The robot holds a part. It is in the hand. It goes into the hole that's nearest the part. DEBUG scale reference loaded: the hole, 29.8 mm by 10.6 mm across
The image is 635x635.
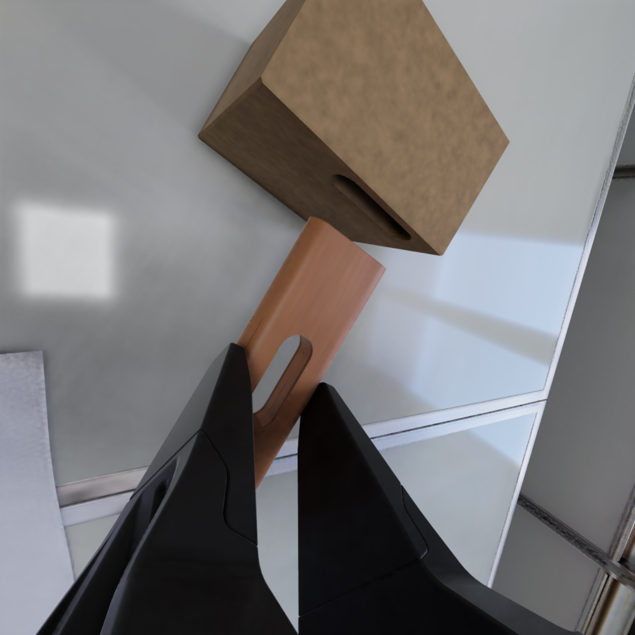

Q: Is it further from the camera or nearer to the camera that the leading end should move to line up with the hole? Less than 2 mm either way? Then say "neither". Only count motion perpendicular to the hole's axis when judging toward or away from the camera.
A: Nearer
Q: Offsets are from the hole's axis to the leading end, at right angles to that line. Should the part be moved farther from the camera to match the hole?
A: No
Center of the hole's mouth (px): (372, 209)
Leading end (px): (349, 244)
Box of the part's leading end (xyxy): [310, 216, 386, 270]
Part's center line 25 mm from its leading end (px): (306, 319)
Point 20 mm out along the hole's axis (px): (335, 273)
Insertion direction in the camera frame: [0.51, -0.86, 0.00]
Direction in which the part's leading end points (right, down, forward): [0.51, -0.86, -0.01]
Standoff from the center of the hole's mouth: 9.9 mm
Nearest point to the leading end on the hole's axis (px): (353, 241)
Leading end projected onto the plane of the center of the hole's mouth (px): (366, 215)
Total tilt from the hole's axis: 1°
